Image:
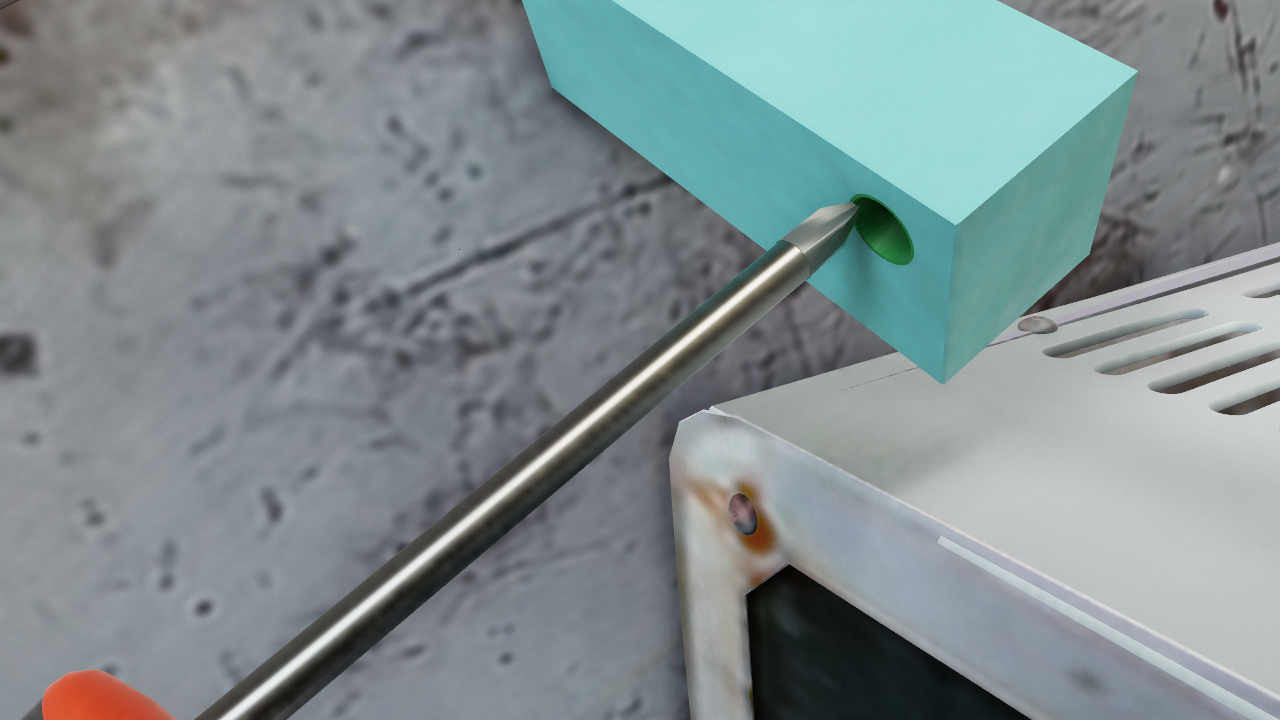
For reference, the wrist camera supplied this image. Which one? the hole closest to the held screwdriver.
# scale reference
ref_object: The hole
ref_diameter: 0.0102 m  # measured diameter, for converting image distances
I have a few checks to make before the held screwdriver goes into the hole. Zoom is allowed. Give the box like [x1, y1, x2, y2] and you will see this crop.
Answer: [710, 120, 950, 360]
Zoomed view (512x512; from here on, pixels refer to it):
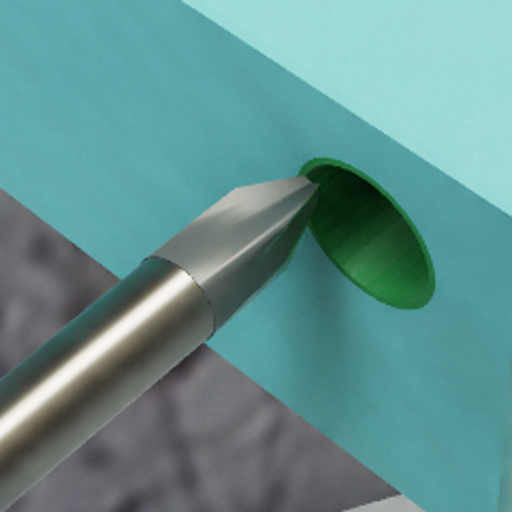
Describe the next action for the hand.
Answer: Swing the held screwdriver's back end 7° to the far side, pivoting on its leading end. Shift the held screwdriver 4.2 mm toward the bottom of the picture. Then push it straight in.
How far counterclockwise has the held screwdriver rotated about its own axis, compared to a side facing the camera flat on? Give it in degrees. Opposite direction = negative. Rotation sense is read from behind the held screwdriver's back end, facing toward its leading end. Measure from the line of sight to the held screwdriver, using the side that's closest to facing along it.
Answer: 31
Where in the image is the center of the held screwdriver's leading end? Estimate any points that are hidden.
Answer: [311, 187]
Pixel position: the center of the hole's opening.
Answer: [364, 234]
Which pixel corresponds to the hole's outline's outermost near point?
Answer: [397, 209]
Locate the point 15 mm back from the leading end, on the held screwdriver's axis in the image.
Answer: [141, 328]
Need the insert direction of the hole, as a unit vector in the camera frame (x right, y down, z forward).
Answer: [0.76, -0.61, 0.23]
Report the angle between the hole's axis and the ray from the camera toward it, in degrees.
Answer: 63
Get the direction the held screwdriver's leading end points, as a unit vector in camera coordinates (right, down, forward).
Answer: [0.73, -0.59, 0.35]
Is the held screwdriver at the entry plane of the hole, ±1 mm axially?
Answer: Yes
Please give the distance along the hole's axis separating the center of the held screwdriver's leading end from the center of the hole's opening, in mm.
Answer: 0.6
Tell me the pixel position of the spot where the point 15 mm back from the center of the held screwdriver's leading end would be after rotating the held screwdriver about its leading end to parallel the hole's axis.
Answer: [129, 336]
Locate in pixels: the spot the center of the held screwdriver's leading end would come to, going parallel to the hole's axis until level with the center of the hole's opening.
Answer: [318, 181]
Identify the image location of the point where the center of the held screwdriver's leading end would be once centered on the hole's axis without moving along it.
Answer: [356, 241]
